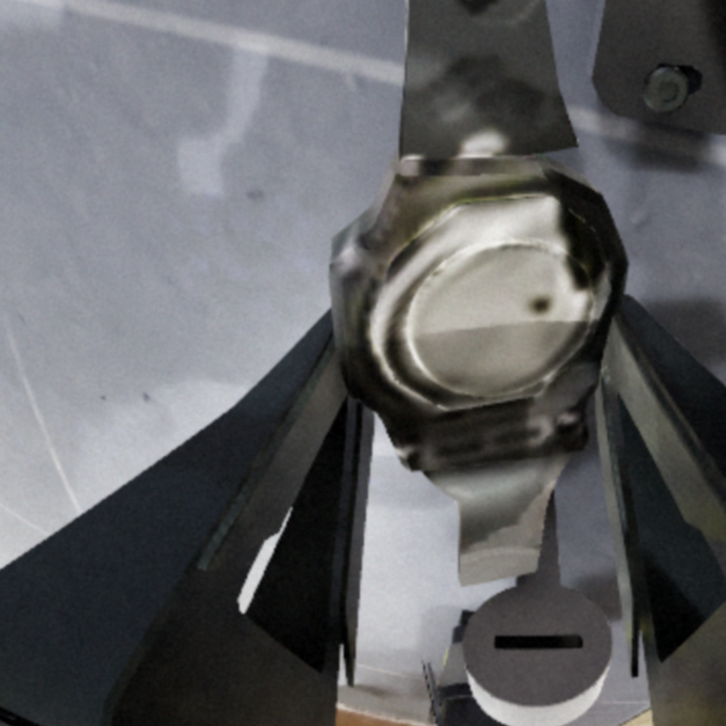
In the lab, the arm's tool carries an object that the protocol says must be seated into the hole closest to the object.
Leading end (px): (498, 577)
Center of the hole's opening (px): (537, 642)
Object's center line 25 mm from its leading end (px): (495, 531)
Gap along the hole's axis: 7.3 mm
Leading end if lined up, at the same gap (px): (538, 632)
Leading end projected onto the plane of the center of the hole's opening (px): (499, 589)
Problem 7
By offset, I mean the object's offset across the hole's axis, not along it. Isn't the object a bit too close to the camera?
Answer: No
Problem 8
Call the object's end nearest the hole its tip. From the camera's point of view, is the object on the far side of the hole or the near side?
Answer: The far side
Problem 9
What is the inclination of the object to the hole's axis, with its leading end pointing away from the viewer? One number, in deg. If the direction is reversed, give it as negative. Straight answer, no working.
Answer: 0
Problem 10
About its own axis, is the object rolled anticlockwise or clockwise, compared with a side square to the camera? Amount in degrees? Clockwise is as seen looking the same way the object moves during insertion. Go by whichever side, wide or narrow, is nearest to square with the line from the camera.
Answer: 11 degrees anticlockwise
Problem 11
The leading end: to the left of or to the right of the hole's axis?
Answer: Left
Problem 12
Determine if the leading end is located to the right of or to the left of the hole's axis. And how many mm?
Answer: 9.5 mm left
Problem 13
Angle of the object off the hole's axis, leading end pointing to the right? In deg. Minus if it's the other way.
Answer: 0
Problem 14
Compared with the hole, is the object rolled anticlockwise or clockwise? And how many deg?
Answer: 17 degrees anticlockwise
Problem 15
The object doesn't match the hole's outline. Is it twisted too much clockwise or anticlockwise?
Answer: anticlockwise
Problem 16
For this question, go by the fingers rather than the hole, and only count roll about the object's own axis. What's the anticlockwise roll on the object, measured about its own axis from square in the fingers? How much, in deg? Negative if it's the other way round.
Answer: 12
